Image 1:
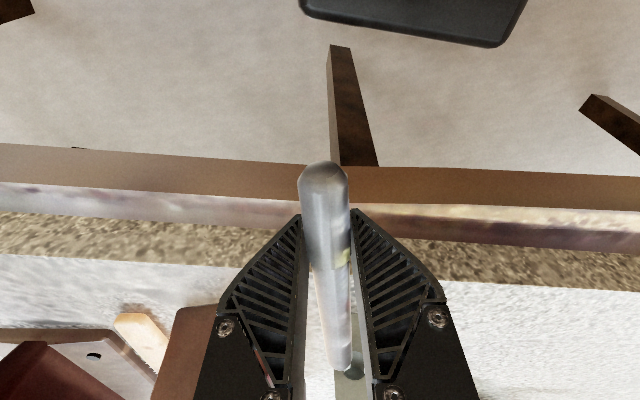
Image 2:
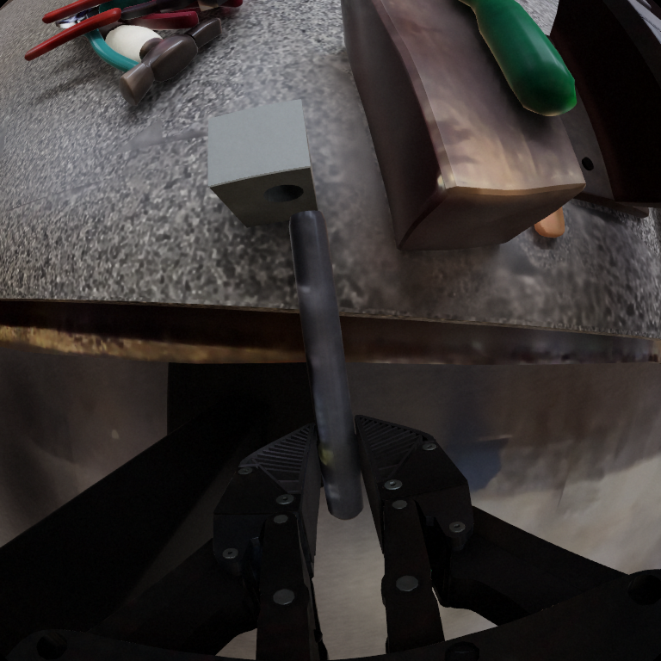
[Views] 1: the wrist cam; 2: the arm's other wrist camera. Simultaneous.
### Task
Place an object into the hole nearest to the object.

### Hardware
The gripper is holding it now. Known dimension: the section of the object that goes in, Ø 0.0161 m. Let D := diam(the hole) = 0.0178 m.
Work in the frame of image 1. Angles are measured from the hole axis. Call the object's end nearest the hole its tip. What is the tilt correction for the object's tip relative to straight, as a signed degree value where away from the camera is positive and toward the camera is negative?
+4°
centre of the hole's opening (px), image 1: (354, 365)
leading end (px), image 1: (339, 359)
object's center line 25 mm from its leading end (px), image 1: (338, 339)
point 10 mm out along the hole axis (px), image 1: (353, 359)
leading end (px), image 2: (306, 215)
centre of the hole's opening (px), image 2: (283, 193)
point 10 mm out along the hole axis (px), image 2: (285, 214)
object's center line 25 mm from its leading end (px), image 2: (313, 272)
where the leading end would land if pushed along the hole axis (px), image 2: (303, 190)
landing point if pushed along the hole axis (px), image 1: (340, 365)
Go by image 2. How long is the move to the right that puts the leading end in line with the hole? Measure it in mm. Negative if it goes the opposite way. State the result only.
-8.8
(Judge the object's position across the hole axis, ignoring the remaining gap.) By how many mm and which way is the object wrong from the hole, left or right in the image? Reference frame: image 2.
8.8 mm right
